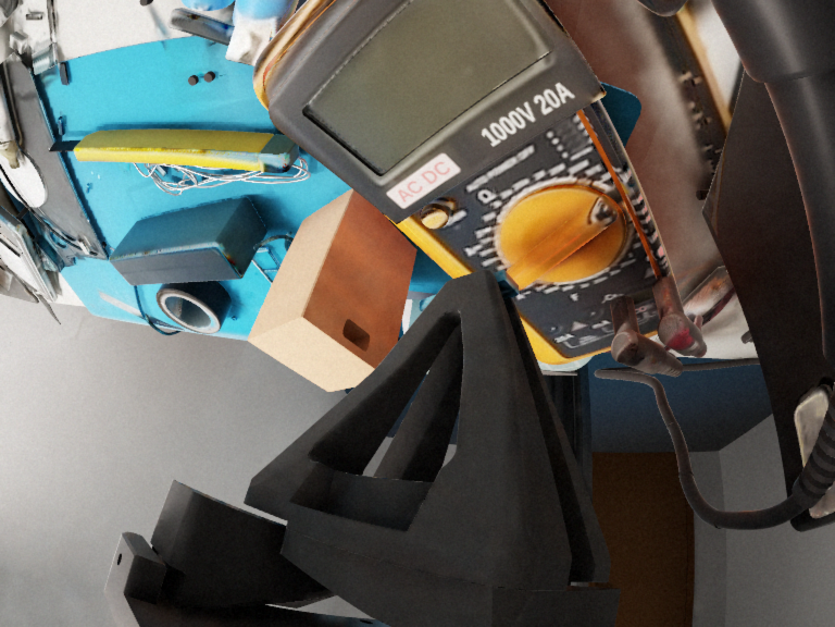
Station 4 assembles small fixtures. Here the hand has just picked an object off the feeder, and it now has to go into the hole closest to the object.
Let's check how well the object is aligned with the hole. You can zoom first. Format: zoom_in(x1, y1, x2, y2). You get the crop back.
zoom_in(310, 210, 570, 470)
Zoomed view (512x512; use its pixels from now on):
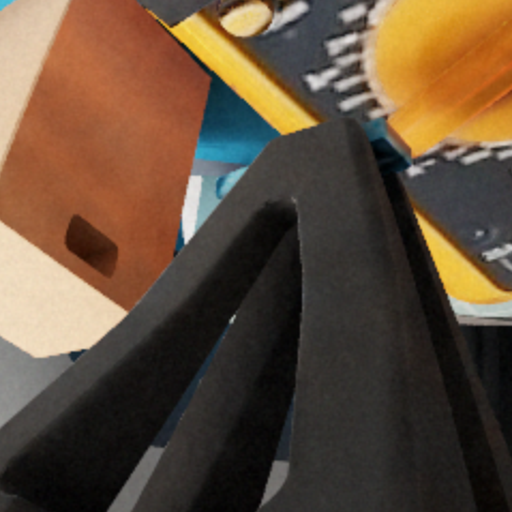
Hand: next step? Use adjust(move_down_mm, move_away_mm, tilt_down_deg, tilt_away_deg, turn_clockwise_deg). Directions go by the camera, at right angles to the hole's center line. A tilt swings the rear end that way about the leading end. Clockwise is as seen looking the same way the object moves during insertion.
adjust(0.3, 0.5, 1, 0, 7)
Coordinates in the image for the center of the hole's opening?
(92, 246)
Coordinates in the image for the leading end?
(231, 200)
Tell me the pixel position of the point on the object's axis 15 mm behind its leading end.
(313, 171)
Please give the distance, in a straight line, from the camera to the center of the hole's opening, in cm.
14.1 cm
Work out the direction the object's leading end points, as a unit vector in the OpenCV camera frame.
[-0.78, 0.28, 0.56]
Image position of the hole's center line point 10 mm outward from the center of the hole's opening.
(133, 233)
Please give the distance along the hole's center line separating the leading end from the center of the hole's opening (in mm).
31.4
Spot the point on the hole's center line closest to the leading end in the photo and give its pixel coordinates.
(233, 201)
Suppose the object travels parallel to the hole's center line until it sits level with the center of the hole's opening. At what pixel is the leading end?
(90, 245)
